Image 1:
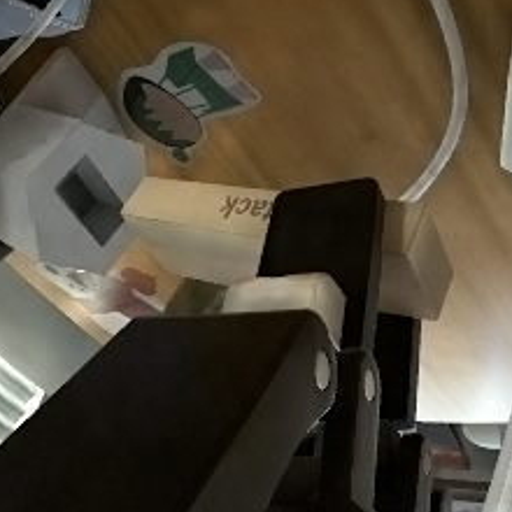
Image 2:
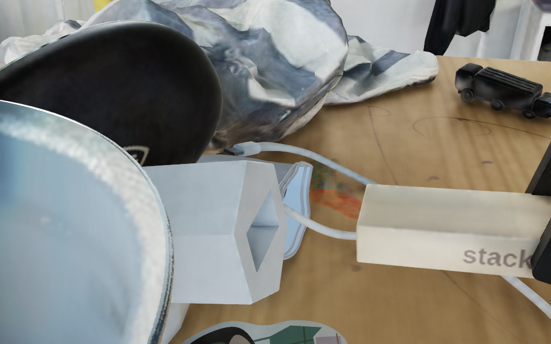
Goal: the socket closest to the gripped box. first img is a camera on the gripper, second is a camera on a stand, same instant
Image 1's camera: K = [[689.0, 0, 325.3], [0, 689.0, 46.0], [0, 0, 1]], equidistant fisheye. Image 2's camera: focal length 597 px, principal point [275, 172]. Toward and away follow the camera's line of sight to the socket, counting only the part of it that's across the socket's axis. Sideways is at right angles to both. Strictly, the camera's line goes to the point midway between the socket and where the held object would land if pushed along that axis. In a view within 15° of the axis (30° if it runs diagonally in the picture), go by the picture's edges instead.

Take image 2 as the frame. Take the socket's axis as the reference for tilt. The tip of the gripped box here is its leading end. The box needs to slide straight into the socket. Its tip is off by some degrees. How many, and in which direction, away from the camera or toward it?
5 degrees, toward the camera.
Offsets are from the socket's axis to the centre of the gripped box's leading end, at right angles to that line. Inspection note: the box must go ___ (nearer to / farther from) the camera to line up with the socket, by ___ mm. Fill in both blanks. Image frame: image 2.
Nearer to, 1.1 mm
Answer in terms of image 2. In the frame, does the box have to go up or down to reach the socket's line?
It has to go down in the frame.
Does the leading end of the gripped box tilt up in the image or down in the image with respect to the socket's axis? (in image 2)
up
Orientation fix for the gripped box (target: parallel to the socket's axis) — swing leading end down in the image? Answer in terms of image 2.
yes
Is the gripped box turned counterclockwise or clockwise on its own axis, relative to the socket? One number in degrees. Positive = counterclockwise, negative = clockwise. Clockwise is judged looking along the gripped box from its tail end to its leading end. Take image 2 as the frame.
0
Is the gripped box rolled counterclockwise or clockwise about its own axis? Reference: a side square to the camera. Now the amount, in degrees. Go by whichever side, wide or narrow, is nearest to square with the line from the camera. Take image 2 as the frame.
counterclockwise, 33°
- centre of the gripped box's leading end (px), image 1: [156, 225]
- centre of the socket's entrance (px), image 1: [93, 201]
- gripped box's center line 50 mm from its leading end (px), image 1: [323, 251]
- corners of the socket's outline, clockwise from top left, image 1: [85, 153], [131, 213], [102, 247], [53, 188]
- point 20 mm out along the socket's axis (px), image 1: [135, 218]
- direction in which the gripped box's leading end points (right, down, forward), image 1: [-0.86, 0.04, 0.52]
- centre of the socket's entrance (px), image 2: [264, 229]
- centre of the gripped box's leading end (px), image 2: [361, 221]
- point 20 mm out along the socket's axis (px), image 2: [325, 227]
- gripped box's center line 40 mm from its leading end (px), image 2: [504, 232]
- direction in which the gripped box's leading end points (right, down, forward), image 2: [-0.97, -0.05, 0.25]
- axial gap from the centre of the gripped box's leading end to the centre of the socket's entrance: 30.8 mm
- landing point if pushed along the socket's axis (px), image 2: [265, 223]
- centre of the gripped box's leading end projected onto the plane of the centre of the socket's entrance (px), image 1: [88, 199]
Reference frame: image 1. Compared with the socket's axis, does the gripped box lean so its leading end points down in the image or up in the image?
down
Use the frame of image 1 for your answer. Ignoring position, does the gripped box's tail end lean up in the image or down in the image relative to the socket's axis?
up
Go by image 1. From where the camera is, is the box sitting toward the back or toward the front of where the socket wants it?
front
